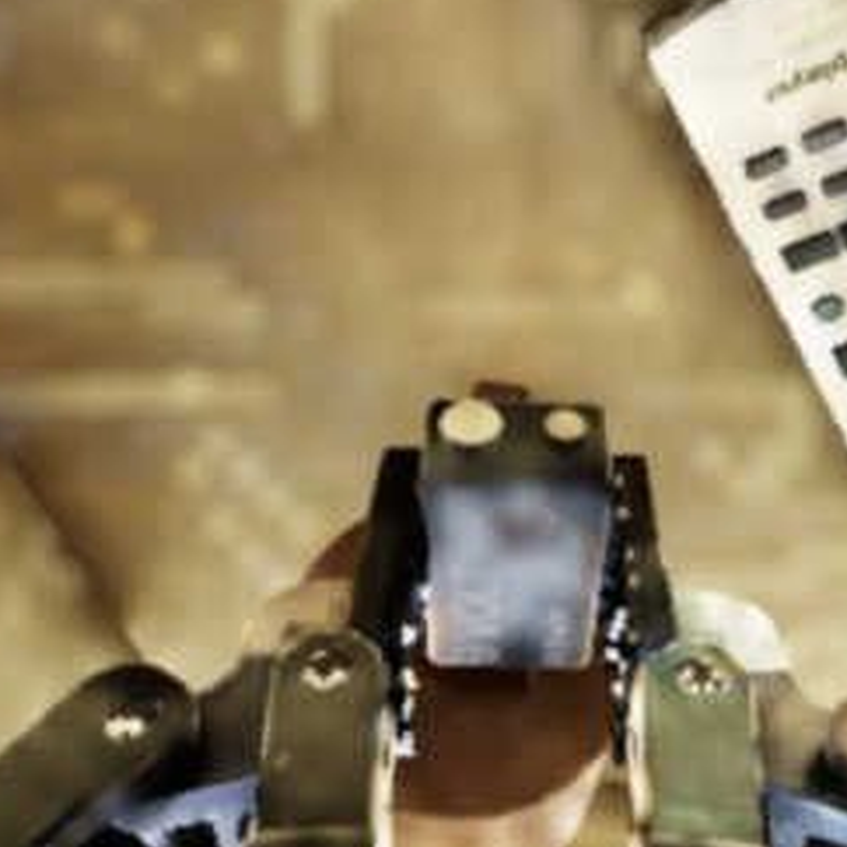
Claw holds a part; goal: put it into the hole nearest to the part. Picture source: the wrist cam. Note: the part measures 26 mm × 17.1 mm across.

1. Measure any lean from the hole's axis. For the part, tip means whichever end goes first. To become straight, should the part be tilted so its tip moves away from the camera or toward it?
It should be tilted so its tip moves away from the camera.
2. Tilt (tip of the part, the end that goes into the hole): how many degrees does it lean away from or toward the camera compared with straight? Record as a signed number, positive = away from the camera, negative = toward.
-2°
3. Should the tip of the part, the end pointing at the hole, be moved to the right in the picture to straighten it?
No
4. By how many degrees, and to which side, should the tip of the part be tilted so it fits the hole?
5° to the left
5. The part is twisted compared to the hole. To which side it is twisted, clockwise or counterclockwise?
Counterclockwise
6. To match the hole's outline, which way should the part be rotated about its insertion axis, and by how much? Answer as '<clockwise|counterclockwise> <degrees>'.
clockwise 5
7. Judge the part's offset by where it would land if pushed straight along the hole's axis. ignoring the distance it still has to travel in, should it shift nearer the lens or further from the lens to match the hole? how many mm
further from the lens, 1.8 mm
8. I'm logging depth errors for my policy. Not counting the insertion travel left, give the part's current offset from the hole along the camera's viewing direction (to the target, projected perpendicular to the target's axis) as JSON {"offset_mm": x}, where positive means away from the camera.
{"offset_mm": -1.8}
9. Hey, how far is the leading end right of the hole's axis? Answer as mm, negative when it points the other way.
7.8
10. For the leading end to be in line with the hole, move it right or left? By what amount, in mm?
left, 7.8 mm
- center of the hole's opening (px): (462, 632)
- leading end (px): (509, 623)
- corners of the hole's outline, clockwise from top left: (395, 574), (544, 597), (535, 696), (372, 670)
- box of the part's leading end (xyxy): [428, 579, 588, 672]
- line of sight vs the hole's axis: 30°
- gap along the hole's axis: 8.5 mm
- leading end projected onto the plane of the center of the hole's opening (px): (504, 649)
